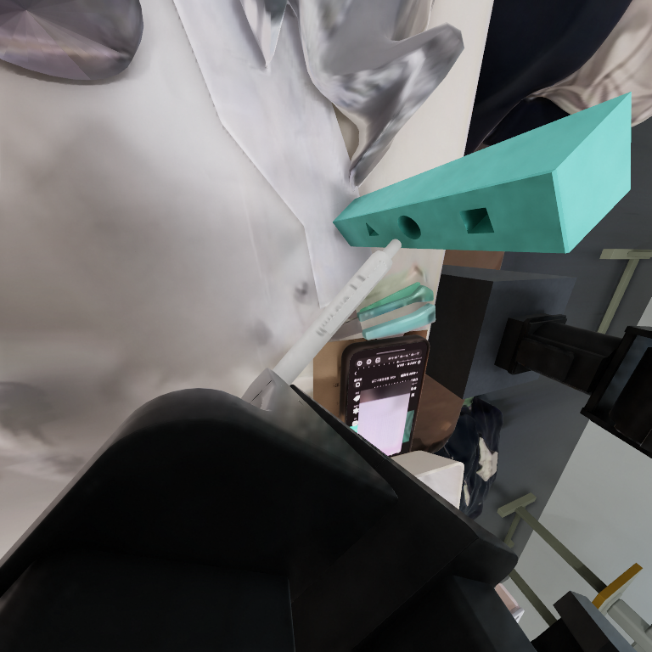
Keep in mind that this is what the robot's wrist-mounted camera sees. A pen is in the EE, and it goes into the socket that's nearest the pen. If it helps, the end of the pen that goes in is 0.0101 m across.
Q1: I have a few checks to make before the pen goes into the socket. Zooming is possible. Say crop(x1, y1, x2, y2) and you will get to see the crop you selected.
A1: crop(310, 190, 440, 320)
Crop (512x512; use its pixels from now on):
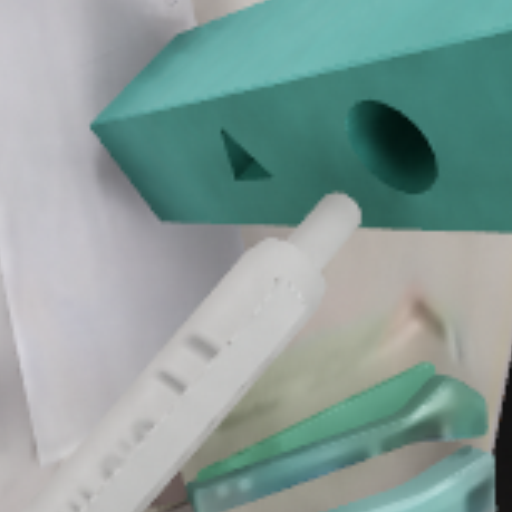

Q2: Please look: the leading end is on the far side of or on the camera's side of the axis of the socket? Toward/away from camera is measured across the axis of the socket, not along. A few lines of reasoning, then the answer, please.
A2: Leading end at (346, 206), socket at (390, 148)
Gap along the axis ≈ 3.4 mm
Pushed straight in, it lands at (367, 184)
Its miss has a component of 41.1 px away from the camera
Scale that way ≈ 5.11 px/mm
Offset = 41.1 / 5.11 = 8.0 mm
Final answer: Far side

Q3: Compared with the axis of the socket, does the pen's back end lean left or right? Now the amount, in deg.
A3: Right, 3°

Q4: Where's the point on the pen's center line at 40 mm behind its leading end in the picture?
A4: (112, 475)

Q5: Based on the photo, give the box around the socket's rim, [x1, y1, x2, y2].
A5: [345, 100, 437, 193]

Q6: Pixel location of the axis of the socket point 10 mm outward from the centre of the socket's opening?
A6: (322, 218)

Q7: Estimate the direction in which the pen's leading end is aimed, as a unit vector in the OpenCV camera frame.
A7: [0.65, -0.76, 0.01]

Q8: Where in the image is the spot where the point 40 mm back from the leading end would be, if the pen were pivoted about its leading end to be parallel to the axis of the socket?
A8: (97, 462)
